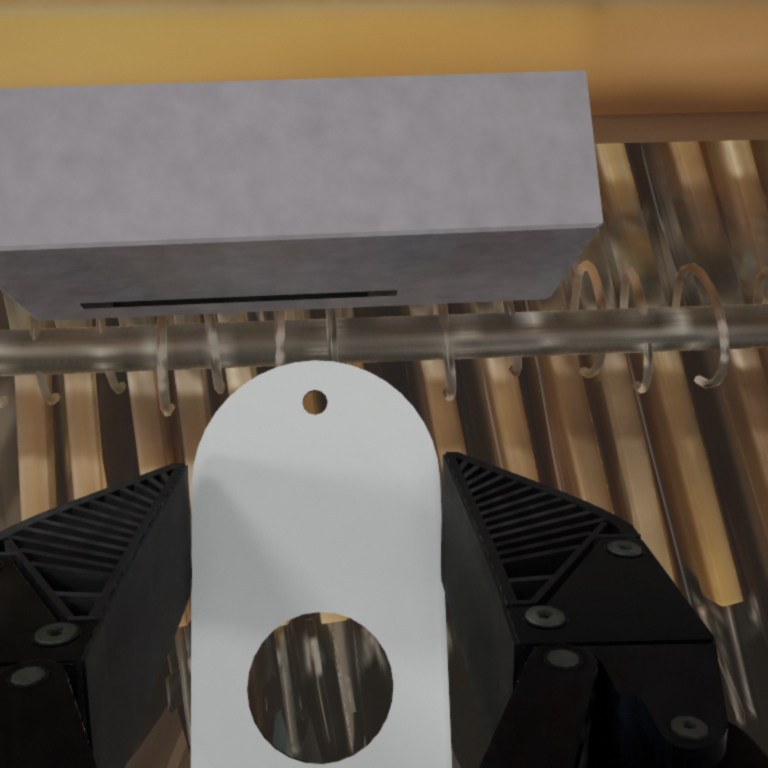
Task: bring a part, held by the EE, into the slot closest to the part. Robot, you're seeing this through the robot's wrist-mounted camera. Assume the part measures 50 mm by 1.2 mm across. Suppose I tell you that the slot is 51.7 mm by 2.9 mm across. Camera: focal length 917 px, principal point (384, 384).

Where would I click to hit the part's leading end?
(314, 360)
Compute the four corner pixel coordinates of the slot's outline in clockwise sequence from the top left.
(109, 302), (368, 291), (367, 296), (113, 307)
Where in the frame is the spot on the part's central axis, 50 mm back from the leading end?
(319, 608)
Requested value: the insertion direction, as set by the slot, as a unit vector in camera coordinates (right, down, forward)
[-0.06, -0.98, 0.21]
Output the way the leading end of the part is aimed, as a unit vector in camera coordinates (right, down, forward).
[-0.03, -0.99, 0.17]
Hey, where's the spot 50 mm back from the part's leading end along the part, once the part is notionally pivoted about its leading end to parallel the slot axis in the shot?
(324, 609)
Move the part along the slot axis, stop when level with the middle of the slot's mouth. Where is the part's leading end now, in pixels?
(311, 305)
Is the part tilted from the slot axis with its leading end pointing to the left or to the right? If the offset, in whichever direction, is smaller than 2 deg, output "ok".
ok
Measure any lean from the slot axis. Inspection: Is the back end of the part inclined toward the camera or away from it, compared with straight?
The back end is inclined 3° away from the camera.
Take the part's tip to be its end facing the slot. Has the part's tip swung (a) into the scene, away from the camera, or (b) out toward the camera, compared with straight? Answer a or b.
b
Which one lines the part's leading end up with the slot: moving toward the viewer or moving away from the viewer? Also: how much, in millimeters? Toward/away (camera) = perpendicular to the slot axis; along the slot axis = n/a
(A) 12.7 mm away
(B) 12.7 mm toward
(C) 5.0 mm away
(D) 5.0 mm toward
D
